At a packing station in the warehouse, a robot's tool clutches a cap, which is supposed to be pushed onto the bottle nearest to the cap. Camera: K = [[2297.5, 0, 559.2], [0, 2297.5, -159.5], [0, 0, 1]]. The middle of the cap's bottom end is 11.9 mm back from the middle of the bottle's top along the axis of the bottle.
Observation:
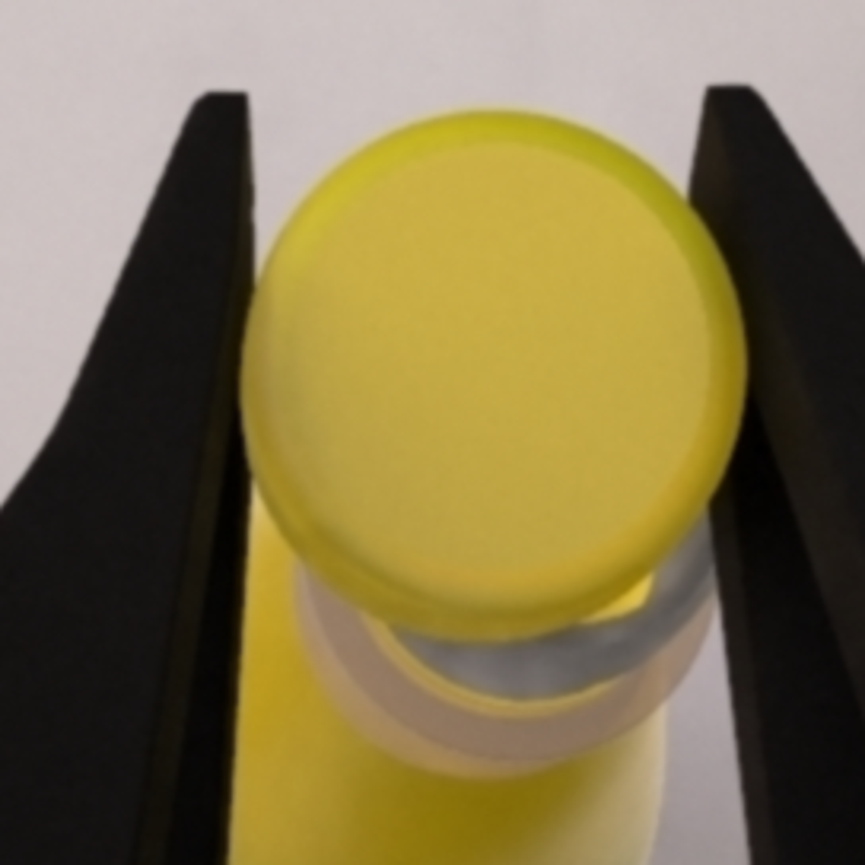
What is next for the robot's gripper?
Swing the cap's back end 8° to the right and 14° toward the top of the picture, pivoting on its bottom. Move the cap 8.4 mm to the right. Then push it straight on.
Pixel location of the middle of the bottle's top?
[562, 466]
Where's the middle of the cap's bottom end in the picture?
[481, 390]
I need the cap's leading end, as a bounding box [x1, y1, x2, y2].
[242, 157, 716, 642]
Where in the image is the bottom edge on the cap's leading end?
[472, 642]
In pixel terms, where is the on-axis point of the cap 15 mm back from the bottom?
[496, 358]
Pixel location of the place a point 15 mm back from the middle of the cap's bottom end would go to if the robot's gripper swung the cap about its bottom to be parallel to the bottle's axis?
[532, 301]
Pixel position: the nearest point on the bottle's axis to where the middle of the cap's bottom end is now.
[605, 406]
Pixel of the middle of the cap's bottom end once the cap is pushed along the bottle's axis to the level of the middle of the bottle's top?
[445, 452]
